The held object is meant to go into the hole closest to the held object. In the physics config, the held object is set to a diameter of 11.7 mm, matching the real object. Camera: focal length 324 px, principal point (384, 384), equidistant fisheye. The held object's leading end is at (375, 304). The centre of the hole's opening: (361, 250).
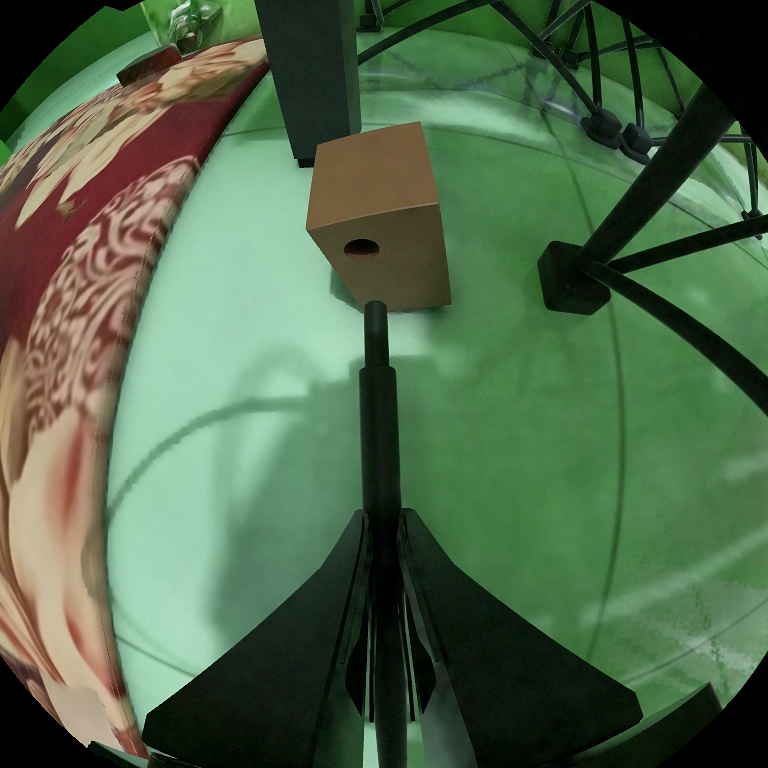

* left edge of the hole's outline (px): (343, 250)
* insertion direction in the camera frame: [-0.04, -0.97, 0.24]
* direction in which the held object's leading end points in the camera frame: [-0.04, -0.97, 0.22]
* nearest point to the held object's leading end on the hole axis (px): (362, 302)
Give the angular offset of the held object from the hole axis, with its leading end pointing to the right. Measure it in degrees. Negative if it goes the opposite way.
0.3
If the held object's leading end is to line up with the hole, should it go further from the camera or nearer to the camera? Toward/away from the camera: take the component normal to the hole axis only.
nearer
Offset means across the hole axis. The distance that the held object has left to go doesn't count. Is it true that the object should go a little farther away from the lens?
No
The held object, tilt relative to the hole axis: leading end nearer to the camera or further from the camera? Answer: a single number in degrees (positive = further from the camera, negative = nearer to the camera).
-0.8
